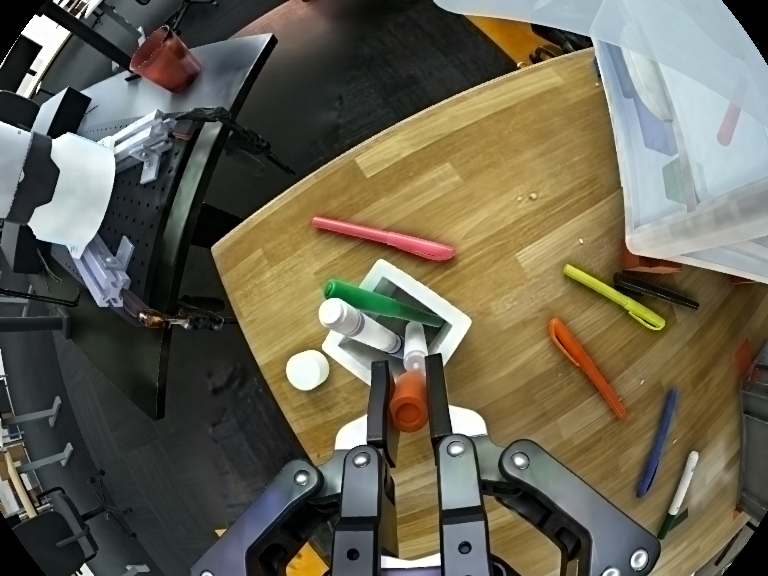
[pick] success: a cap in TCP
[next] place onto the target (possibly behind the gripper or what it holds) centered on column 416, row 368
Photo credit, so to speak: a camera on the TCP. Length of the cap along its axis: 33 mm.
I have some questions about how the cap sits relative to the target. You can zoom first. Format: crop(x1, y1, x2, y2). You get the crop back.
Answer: crop(350, 330, 450, 430)
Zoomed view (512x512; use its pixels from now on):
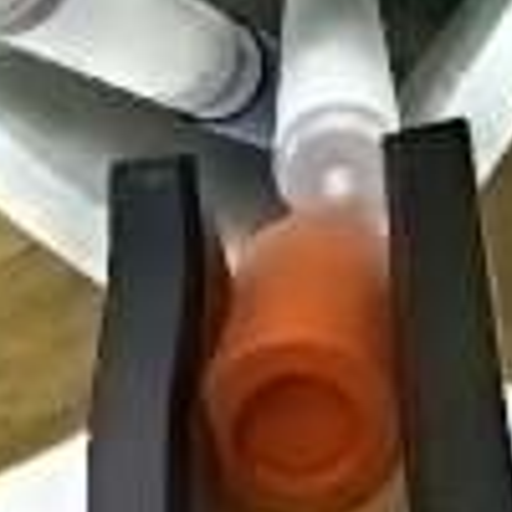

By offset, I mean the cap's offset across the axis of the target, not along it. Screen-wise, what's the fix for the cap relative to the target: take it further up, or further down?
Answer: Take it further up on the screen.

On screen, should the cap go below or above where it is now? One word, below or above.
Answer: above

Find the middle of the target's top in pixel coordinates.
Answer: [339, 197]

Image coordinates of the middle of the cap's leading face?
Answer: [319, 295]

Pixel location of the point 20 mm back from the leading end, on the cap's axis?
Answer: [308, 371]

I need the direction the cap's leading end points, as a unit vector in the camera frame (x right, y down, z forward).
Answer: [0.13, 0.03, 0.99]

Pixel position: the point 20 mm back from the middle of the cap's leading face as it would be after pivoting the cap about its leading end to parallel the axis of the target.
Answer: [299, 365]

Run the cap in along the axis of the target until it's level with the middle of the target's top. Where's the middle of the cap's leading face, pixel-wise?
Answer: [335, 238]
